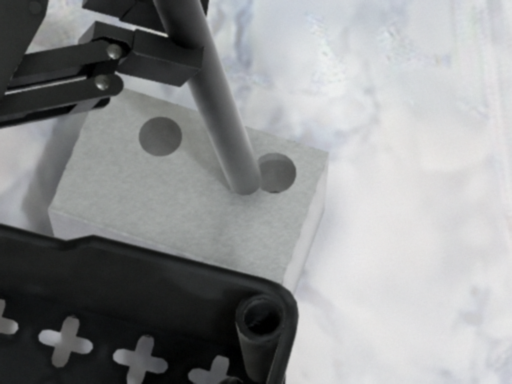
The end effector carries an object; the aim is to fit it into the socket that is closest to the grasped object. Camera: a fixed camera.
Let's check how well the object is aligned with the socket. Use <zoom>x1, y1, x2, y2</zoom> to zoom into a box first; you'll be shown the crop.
<zoom>160, 110, 320, 270</zoom>
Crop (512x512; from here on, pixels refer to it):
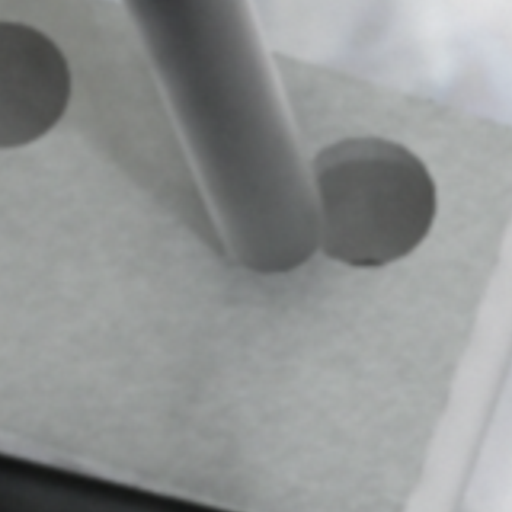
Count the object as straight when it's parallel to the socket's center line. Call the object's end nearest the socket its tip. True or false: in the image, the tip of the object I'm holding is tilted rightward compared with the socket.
True
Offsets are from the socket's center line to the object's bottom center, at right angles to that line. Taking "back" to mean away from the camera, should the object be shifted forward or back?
back
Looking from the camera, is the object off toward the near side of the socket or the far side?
Near side
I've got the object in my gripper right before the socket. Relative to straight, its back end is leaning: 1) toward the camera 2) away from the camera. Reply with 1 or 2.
1
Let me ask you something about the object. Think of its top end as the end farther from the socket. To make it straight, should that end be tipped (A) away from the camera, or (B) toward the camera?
A
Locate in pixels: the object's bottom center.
(273, 224)
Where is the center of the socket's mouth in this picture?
(365, 201)
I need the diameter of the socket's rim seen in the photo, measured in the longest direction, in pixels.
142 px
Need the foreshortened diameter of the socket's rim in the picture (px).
129 px
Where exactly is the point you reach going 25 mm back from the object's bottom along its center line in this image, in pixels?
(243, 145)
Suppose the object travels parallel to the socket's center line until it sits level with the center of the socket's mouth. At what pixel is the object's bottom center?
(273, 238)
